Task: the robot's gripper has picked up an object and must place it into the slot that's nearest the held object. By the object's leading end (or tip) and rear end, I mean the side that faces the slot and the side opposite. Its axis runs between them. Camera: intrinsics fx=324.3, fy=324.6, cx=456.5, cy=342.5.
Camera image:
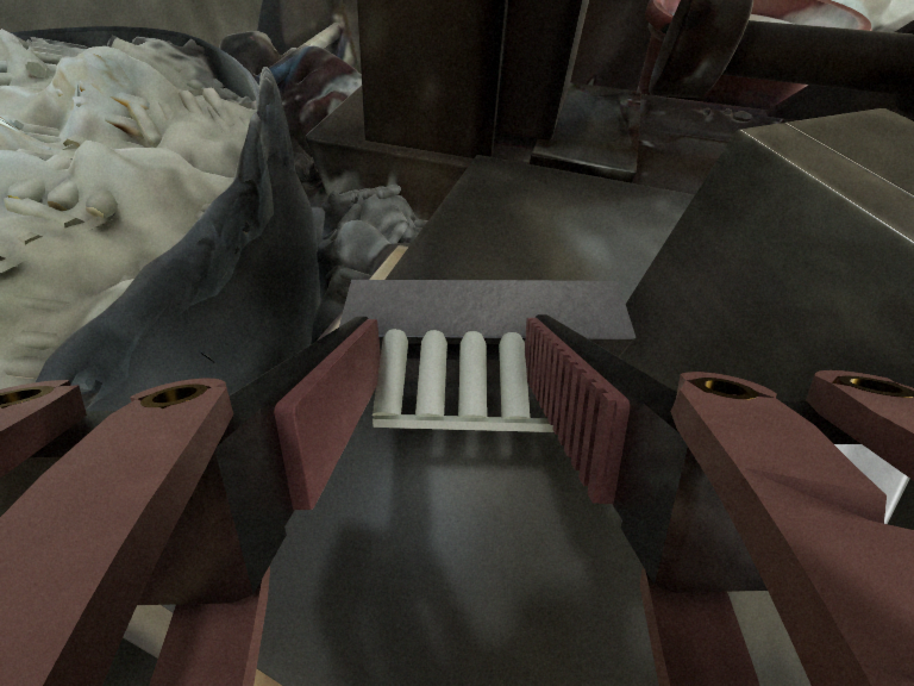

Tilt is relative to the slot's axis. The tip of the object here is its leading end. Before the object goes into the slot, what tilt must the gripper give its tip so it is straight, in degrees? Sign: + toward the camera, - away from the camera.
-6°
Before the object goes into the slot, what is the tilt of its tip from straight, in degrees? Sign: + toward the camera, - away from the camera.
+6°
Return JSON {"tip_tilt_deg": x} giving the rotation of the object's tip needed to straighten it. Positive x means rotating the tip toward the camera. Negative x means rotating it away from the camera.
{"tip_tilt_deg": -6}
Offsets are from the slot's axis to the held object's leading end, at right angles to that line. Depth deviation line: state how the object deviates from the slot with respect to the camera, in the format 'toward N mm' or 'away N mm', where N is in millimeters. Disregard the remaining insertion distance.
toward 14.2 mm
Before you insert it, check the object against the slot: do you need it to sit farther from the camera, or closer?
Farther
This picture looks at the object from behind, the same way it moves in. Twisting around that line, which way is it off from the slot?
Clockwise.
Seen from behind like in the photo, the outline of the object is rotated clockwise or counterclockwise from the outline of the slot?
clockwise
